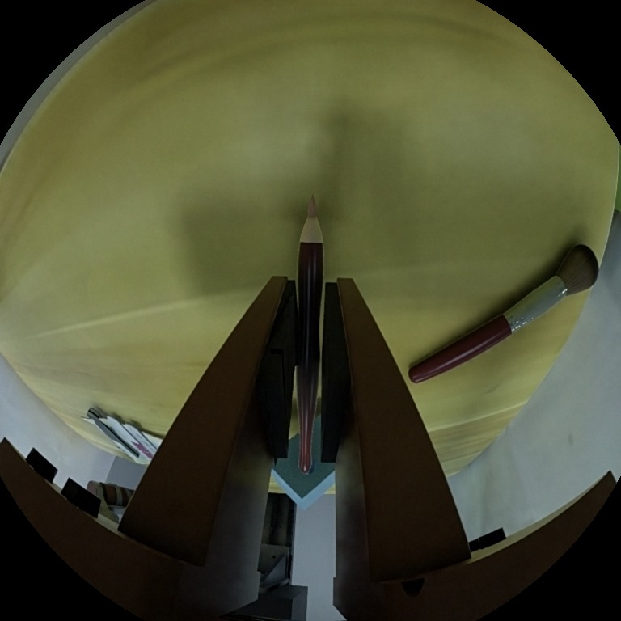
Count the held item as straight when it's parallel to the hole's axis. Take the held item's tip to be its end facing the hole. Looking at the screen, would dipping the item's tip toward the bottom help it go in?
No
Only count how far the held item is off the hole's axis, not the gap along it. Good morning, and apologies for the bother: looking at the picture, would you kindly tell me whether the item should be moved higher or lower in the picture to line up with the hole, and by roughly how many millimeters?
Higher, by 9 mm
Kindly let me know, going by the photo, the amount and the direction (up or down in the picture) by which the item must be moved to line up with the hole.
Up, 9 mm
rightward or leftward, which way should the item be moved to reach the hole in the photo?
rightward
